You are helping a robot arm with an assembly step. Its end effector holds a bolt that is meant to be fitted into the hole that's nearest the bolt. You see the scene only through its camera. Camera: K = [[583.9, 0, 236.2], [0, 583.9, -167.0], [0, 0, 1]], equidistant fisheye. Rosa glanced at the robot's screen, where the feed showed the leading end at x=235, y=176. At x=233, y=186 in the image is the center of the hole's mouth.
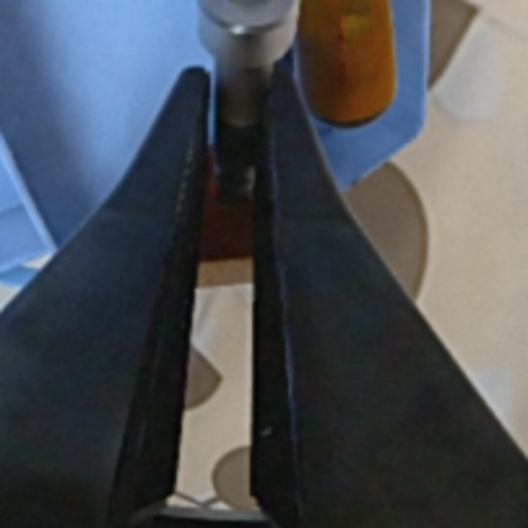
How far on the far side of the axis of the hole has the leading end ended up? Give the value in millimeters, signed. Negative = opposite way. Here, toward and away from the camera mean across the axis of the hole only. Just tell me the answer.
-1.9
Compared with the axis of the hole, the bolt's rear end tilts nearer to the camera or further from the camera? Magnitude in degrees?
2° further
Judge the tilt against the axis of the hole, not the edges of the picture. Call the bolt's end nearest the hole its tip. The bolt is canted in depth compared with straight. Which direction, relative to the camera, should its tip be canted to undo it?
Away from the camera
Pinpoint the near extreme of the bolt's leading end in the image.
x=233, y=194
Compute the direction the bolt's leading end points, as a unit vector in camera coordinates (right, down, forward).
[-0.03, 0.86, 0.51]
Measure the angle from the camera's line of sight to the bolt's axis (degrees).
26
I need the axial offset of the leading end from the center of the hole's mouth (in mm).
10.2
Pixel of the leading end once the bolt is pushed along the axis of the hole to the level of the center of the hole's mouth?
x=233, y=194
